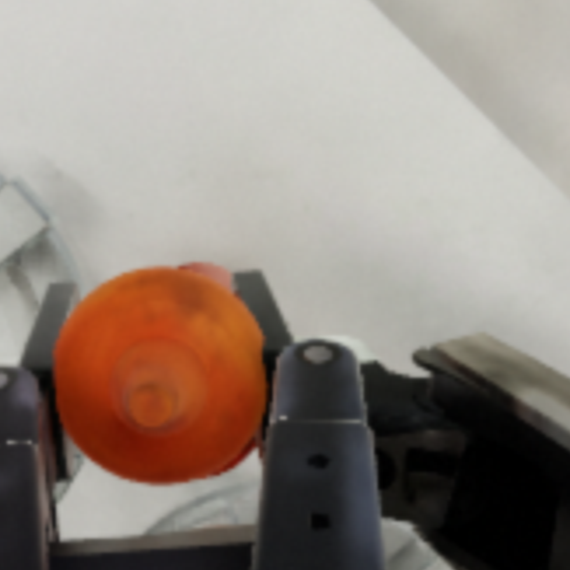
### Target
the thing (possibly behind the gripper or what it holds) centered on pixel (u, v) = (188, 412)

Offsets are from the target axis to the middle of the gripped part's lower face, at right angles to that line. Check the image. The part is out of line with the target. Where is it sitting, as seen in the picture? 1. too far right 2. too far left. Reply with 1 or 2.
2

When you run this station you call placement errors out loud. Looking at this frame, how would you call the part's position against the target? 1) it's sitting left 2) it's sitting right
1

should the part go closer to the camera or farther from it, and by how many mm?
farther from the camera, 16.5 mm

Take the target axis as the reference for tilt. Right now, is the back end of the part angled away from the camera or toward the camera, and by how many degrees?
Toward the camera, 10 degrees

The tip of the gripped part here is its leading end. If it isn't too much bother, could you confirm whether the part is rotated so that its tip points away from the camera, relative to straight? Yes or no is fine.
Yes
